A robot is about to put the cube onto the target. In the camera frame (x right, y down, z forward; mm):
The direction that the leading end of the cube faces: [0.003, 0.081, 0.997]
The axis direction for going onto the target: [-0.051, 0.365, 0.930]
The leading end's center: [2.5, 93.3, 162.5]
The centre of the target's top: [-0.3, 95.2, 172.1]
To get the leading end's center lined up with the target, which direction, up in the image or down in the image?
Up
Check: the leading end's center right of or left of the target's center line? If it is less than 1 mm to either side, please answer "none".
Right
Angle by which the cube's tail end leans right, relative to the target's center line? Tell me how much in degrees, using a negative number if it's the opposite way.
-3.0
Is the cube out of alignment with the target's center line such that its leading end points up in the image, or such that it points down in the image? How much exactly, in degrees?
Up, 16.8°
